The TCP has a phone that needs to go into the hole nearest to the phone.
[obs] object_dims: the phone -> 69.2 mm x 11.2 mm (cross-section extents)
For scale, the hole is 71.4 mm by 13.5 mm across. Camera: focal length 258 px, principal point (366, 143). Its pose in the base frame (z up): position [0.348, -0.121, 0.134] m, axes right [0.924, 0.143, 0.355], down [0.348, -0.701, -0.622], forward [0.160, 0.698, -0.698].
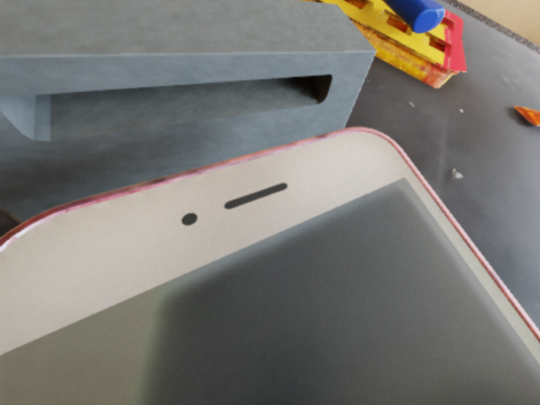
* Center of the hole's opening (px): (215, 101)
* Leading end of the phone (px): (243, 167)
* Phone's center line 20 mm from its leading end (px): (277, 255)
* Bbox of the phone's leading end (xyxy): [18, 120, 363, 237]
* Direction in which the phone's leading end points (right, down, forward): [-0.51, -0.74, 0.44]
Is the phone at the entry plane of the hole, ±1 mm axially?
No
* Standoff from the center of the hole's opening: 27.4 mm
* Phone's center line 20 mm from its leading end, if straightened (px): (277, 255)
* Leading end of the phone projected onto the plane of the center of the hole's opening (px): (211, 82)
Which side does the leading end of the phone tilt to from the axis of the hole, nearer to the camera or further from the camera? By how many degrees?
Further, 1°
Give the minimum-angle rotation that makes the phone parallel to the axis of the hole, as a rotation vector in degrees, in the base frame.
[1, 1, 0]
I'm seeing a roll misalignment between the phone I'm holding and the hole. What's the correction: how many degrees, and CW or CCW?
4° CW
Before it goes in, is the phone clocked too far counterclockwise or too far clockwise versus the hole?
counterclockwise
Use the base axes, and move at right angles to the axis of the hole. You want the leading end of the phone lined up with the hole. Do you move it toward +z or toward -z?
-z
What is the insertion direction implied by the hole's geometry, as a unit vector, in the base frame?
[-0.66, 0.75, 0.00]
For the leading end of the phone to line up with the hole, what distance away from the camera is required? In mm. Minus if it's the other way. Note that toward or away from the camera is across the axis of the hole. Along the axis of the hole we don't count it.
6.9
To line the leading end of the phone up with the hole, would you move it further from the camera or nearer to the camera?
Further
